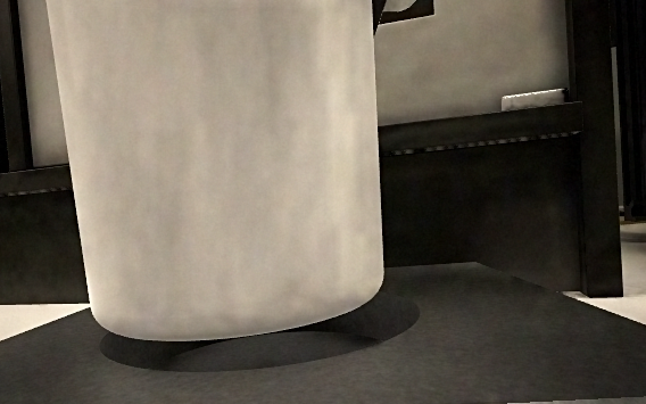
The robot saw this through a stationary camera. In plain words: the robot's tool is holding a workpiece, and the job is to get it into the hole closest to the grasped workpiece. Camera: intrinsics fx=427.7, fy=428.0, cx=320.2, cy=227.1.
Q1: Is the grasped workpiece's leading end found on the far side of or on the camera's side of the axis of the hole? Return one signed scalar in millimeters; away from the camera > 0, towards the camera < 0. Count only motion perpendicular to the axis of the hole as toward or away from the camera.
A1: 3

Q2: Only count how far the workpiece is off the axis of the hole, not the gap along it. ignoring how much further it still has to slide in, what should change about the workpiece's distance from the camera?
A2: make it closer

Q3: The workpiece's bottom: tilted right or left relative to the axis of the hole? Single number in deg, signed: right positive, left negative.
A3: 1
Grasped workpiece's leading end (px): (247, 304)
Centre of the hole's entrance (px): (267, 315)
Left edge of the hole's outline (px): (107, 332)
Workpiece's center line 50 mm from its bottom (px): (227, 86)
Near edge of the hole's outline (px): (276, 366)
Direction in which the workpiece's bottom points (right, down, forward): [0.09, 1.00, 0.03]
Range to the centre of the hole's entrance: 9.9 cm
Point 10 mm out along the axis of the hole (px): (263, 271)
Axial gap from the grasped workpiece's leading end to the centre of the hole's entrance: 2 mm
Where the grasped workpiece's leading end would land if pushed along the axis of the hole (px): (248, 314)
